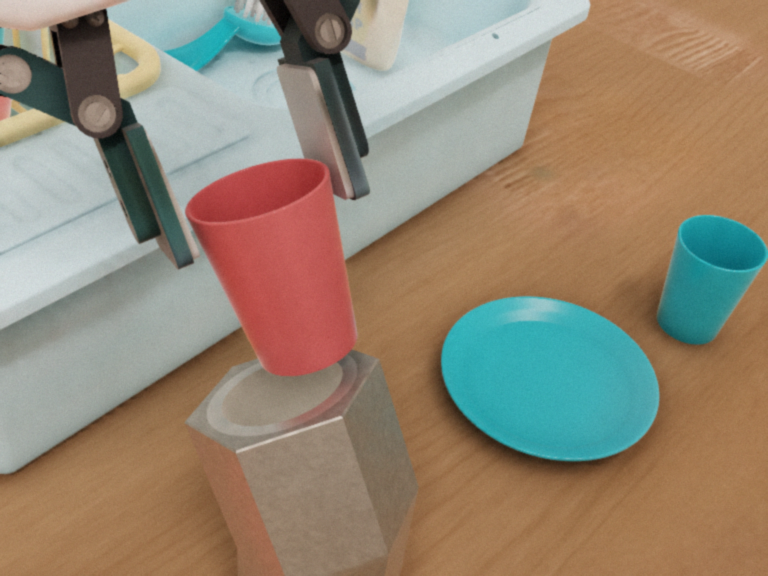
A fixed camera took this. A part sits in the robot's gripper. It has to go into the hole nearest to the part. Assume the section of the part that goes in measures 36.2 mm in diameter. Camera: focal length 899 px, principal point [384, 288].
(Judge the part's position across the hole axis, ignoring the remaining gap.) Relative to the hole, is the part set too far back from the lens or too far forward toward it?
Too far back from the lens, 7 mm.

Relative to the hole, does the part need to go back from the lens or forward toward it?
Forward toward the lens, 7 mm.
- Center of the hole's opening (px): [282, 389]
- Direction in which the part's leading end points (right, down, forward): [0.23, 0.85, 0.47]

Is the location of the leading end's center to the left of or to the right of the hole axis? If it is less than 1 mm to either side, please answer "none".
Right

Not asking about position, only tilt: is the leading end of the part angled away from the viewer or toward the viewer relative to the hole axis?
Away

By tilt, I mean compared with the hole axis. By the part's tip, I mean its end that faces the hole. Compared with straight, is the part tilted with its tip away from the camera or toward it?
It's tilted with its tip away from the camera.
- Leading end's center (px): [308, 346]
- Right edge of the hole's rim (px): [341, 367]
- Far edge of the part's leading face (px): [299, 323]
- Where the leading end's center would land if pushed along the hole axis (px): [315, 365]
